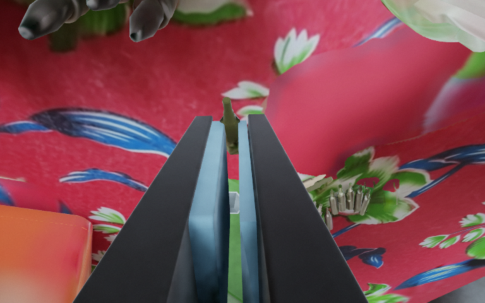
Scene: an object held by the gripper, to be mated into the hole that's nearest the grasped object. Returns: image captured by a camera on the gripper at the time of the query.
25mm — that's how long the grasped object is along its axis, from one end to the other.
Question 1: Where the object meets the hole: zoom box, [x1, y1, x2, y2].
[180, 50, 380, 250]
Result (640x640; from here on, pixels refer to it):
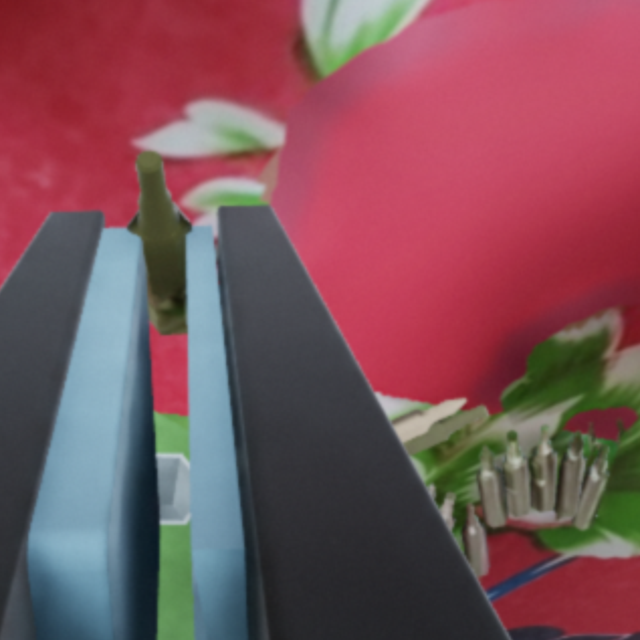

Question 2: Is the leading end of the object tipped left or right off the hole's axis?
right

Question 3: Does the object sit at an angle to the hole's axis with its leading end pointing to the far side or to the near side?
far side

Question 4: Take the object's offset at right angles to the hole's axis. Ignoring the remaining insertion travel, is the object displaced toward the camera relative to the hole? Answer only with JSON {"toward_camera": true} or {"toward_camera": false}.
{"toward_camera": false}

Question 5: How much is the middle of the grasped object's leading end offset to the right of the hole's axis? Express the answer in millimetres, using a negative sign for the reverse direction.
-0.4
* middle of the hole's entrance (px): (159, 488)
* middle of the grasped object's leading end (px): (173, 317)
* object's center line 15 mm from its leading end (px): (160, 235)
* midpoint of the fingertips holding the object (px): (168, 388)
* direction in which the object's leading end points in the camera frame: [0.04, 0.40, 0.91]
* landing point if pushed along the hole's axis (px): (158, 464)
